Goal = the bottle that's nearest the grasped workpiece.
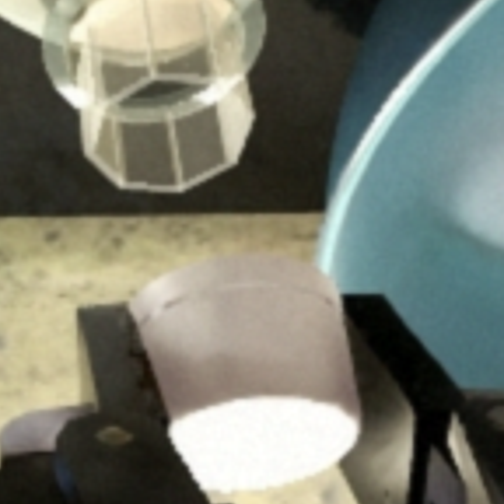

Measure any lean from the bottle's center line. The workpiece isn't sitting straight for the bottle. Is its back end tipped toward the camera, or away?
Away
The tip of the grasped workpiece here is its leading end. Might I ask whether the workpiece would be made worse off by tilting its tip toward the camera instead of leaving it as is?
Yes
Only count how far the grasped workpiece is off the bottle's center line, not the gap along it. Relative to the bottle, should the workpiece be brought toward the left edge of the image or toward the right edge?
It should be brought toward the left edge.
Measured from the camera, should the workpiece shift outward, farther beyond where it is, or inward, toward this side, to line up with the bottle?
Inward
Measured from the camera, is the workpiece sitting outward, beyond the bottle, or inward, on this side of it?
Outward
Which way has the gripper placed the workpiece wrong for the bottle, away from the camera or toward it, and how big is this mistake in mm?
Away from the camera, 11 mm.
